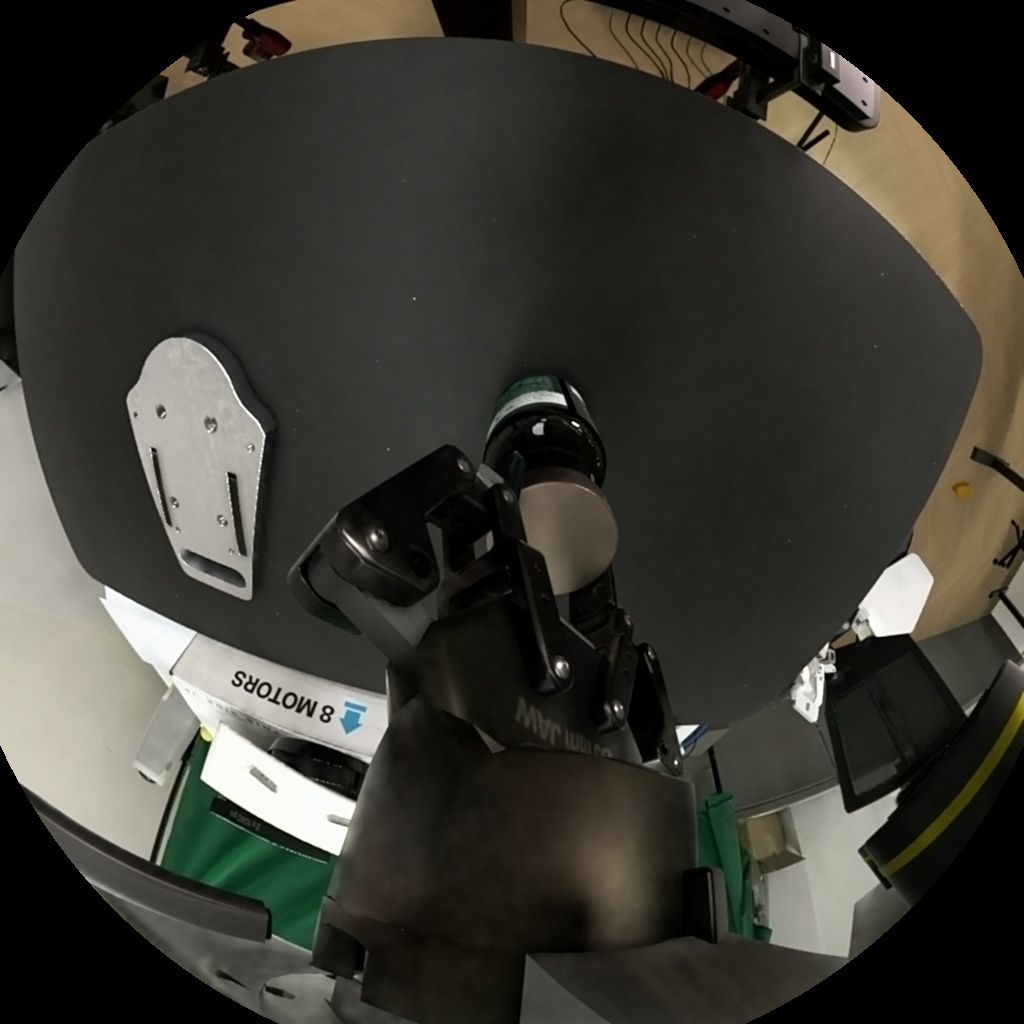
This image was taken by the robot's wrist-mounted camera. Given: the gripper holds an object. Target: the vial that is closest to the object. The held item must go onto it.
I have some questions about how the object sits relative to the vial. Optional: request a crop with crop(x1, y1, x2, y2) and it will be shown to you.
crop(400, 400, 640, 640)
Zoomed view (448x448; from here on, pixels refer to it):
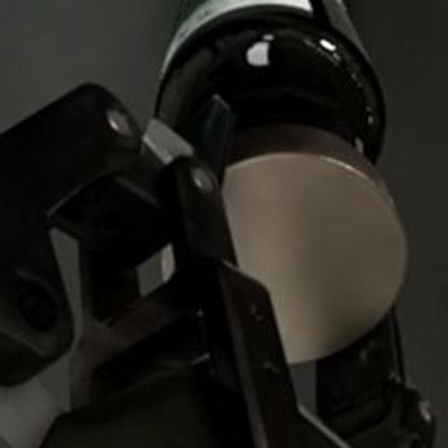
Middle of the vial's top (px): (275, 178)
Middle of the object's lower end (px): (280, 229)
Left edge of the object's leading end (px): (168, 240)
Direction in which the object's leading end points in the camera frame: [0.03, -0.45, 0.89]
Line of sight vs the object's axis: 28.7°
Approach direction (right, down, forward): [0.03, -0.53, 0.85]
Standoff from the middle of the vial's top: 5.3 mm
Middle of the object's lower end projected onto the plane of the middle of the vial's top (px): (279, 217)
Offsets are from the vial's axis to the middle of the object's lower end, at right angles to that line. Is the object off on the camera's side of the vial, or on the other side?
the other side
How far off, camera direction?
11.1 mm too far from the camera.
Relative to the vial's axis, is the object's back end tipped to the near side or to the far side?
Near side
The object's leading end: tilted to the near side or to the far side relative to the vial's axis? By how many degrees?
Far side, 5.3°
